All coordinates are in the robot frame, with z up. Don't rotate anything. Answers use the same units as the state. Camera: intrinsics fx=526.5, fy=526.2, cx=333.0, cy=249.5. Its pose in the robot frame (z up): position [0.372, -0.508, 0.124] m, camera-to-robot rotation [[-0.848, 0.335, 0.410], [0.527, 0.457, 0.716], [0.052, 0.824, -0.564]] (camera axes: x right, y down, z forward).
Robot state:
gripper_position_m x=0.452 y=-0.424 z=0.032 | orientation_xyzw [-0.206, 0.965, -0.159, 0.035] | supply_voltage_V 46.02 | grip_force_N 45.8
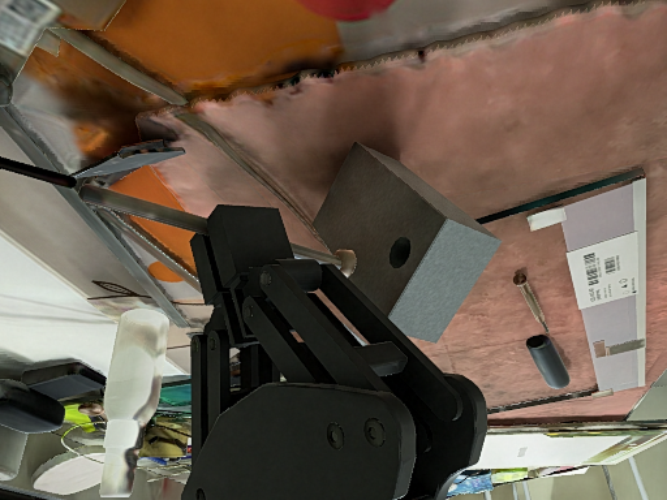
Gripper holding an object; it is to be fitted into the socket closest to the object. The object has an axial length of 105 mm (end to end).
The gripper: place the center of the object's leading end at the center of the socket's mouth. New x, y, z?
x=0.440 y=-0.411 z=0.025
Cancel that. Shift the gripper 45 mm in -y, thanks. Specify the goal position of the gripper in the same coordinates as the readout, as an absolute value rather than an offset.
x=0.452 y=-0.469 z=0.032
